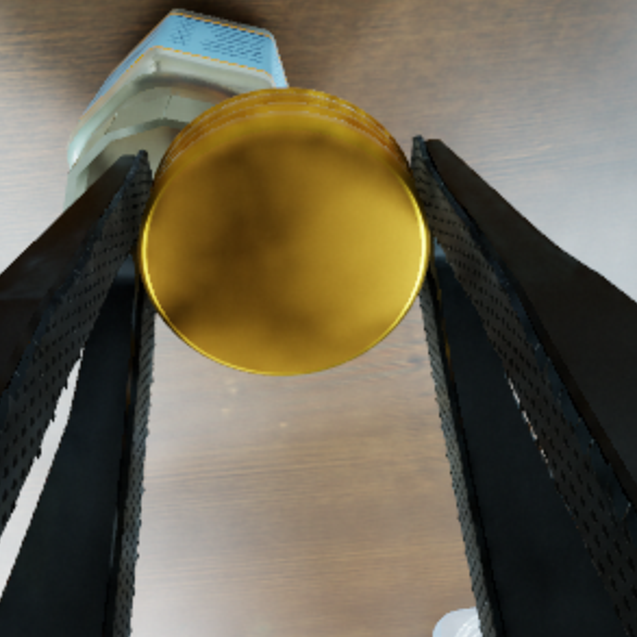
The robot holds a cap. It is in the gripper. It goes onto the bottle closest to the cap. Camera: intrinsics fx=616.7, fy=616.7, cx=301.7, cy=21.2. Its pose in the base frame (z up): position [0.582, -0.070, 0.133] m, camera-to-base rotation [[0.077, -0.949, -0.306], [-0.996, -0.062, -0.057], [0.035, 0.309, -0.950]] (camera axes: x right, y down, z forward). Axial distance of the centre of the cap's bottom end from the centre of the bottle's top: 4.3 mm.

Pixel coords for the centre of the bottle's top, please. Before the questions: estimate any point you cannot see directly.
(172, 216)

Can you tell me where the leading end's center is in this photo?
(284, 212)

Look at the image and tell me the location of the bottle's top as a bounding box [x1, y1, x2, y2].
[63, 119, 281, 304]

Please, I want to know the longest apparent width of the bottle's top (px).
218

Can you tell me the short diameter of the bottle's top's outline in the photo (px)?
183

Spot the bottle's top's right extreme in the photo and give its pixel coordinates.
(280, 228)

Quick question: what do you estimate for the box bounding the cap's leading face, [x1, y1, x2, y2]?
[149, 85, 416, 326]

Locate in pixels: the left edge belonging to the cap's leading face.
(150, 197)

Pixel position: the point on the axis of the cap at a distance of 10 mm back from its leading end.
(285, 251)

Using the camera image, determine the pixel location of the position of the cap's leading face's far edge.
(266, 326)

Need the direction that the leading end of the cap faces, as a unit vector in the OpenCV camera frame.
[-0.04, -0.23, 0.97]

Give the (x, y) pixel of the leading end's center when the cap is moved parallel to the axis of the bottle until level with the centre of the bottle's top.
(284, 196)

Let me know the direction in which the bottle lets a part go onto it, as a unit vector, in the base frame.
[0.00, 0.00, -1.00]

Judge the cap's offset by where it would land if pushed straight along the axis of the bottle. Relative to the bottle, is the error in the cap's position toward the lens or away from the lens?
Toward the lens

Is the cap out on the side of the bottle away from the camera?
No

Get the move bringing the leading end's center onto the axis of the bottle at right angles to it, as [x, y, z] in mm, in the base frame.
[-4.9, 17.7, 0.0]

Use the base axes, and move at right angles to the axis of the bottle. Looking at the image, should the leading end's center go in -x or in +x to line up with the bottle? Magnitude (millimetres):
5 mm -x

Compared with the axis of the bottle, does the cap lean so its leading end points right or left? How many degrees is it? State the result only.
1° right

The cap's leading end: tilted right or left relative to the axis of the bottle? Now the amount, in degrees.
1° right

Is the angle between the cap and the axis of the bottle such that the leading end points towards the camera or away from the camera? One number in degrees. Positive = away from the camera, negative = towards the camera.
4

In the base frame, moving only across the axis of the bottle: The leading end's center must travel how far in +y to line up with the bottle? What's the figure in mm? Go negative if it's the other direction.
18
